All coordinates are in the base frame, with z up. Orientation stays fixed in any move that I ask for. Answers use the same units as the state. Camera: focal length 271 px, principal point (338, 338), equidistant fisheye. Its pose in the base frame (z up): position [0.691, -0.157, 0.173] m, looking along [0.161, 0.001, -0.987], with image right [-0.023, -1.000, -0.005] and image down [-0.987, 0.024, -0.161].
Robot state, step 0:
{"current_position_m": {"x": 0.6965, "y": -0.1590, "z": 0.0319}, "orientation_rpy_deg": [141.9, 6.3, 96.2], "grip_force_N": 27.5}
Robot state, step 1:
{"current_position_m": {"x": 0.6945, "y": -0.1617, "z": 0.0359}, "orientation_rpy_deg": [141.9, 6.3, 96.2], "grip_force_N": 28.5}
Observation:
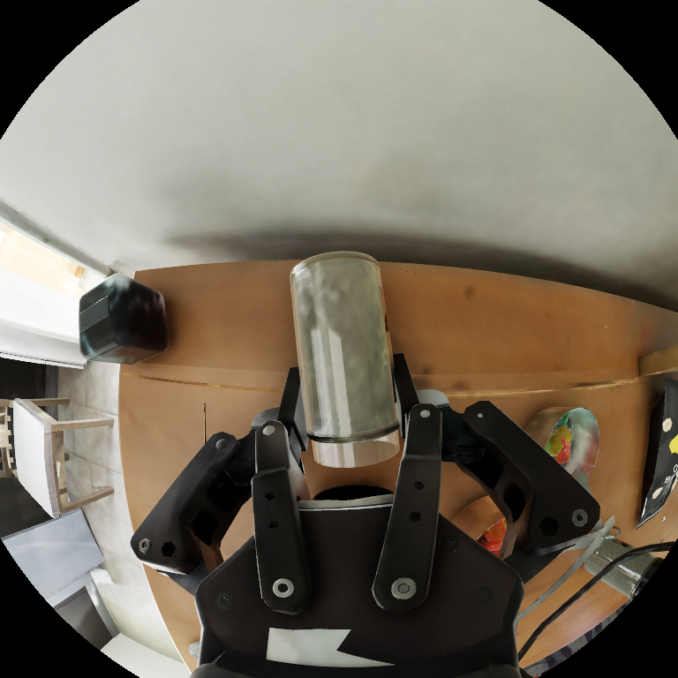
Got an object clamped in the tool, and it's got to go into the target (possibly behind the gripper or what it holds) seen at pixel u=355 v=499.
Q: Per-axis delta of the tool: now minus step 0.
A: {"x": -0.0020, "y": -0.0027, "z": 0.0040}
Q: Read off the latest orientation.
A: [141.9, 6.3, 96.2]
